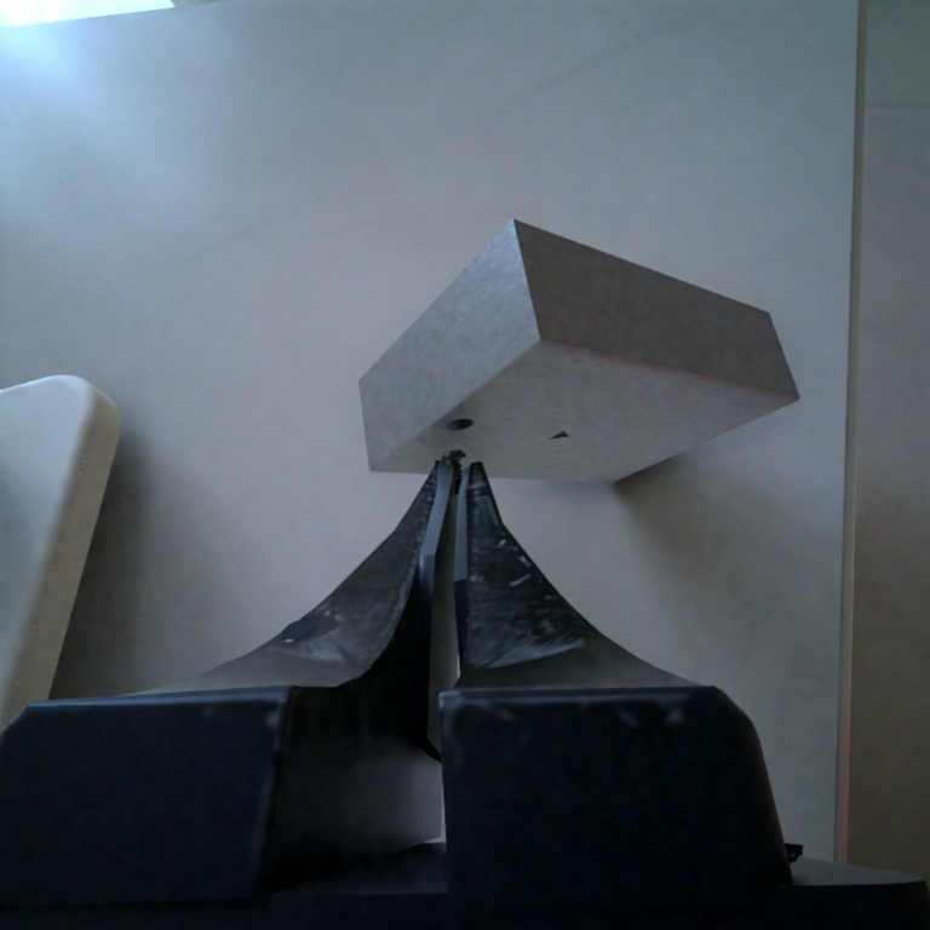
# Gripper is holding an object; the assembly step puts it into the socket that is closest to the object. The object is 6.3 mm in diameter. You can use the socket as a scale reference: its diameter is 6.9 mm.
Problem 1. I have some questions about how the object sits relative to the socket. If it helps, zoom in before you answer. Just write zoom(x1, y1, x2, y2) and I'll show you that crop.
zoom(390, 390, 520, 520)
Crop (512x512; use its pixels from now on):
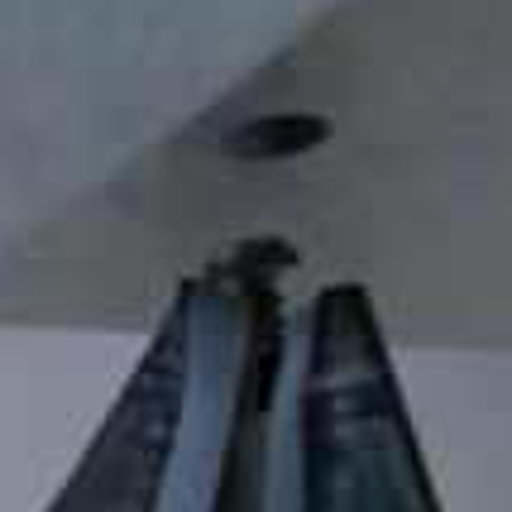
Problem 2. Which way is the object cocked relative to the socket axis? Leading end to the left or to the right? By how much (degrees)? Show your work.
Leading end at (247, 242)
10 mm back along its center line: (276, 398)
If it were straight, that would be at (272, 393)
The difference has a component of 2.5 px to the right
At about 16.15 px/mm, that's 2.5 / 16.15 = 0.2 mm
Its tail end leans asin(0.2 / 10) = 1° that way, so its leading end points to the left
Answer: Left, 1°
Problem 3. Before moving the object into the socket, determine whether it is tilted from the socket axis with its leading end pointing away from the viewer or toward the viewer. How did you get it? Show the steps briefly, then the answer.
If it were straight, the object would be seen about 71° from end-on
It's seen about 83° from end-on
Its tail end leans 83 - 71 = 12° away from the viewer, so its leading end points toward the viewer
Answer: Toward
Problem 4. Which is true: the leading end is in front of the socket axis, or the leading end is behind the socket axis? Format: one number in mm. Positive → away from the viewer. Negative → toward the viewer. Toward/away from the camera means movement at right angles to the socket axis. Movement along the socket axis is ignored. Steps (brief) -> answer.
Leading end at (247, 242), socket at (274, 137)
Gap along the axis ≈ 3.4 mm
Pushed straight in, it lands at (239, 192)
Its miss has a component of 48.6 px away from the viewer
Scale that way ≈ 5.89 px/mm
Offset = 48.6 / 5.89 = 8.3 mm
Answer: 8.3
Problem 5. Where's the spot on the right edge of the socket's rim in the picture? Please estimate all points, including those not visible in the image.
(331, 127)
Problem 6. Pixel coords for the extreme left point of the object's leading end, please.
(198, 251)
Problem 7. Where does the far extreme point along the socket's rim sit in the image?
(277, 158)
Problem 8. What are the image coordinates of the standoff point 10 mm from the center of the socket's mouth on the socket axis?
(301, 293)
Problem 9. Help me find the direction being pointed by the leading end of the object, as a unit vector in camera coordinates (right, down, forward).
[-0.18, -0.98, 0.10]
